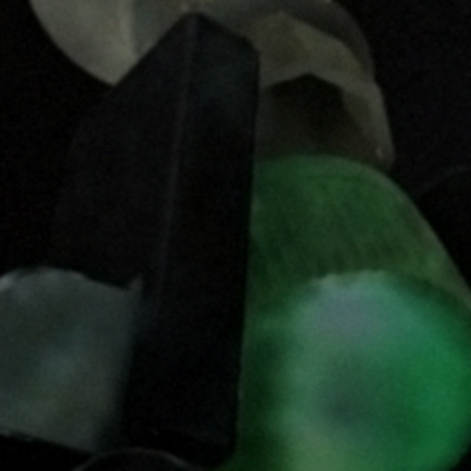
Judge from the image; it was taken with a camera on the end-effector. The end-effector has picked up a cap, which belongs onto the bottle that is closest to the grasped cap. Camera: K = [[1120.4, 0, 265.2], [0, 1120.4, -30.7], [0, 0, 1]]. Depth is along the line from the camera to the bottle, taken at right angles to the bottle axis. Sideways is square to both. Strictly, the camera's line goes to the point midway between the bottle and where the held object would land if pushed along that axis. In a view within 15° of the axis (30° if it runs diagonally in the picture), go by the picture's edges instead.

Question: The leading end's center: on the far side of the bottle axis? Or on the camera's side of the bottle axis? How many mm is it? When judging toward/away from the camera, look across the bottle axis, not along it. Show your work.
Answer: Leading end at (287, 286), bottle at (294, 158)
Gap along the axis ≈ 13.6 mm
Pushed straight on, it lands at (251, 204)
Its miss has a component of 21.9 px away from the camera
Scale that way ≈ 8.66 px/mm
Offset = 21.9 / 8.66 = 2.5 mm
Answer: 2.5 mm to the far side

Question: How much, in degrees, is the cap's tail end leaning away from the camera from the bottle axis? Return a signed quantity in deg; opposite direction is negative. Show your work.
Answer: If it were straight, the cap would be seen about 38° from end-on
It's seen about 40° from end-on
Its tail end leans 40 - 38 = 2° away from the camera, so its leading end points towards the camera
Answer: 2

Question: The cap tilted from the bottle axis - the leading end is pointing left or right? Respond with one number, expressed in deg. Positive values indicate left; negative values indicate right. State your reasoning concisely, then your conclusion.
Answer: Leading end at (287, 286)
10 mm back along its center line: (319, 363)
If it were straight, that would be at (320, 360)
The difference has a component of 1.3 px left
At about 12.77 px/mm, that's 1.3 / 12.77 = 0.1 mm
Its tail end leans asin(0.1 / 10) = 1° that way, so its leading end points right
Answer: -1
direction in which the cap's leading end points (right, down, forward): [-0.24, -0.35, 0.91]
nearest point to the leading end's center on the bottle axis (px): (335, 234)
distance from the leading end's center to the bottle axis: 6.3 mm
